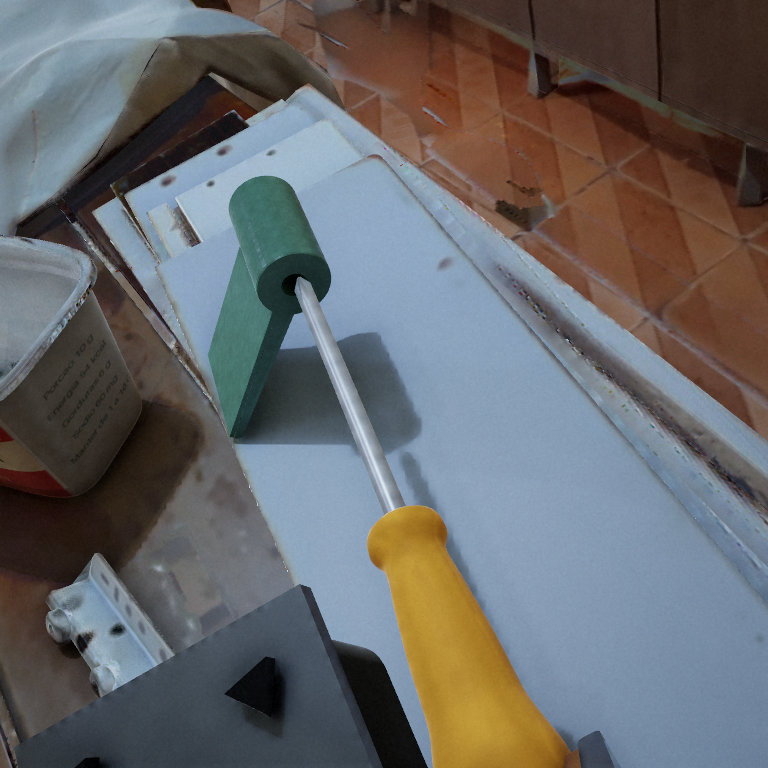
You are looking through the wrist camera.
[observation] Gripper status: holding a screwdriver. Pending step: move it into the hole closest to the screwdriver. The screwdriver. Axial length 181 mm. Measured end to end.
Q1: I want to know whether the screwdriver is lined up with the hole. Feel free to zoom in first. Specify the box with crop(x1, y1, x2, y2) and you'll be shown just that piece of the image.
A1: crop(240, 240, 370, 370)
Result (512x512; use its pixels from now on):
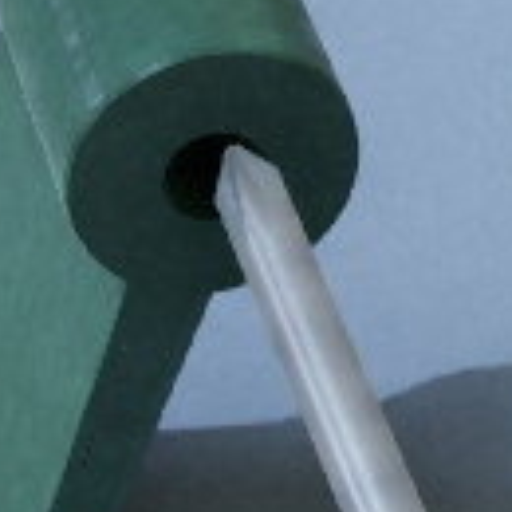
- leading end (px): [230, 146]
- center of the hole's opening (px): [215, 176]
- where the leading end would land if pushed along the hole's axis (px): [218, 117]

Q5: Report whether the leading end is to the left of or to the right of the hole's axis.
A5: right

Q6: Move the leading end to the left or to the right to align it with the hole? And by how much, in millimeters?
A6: left, 2 mm

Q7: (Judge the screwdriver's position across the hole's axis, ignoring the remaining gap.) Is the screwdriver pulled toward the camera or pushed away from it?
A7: pulled

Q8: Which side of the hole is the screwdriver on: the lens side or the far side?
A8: the lens side
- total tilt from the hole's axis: 0.9°
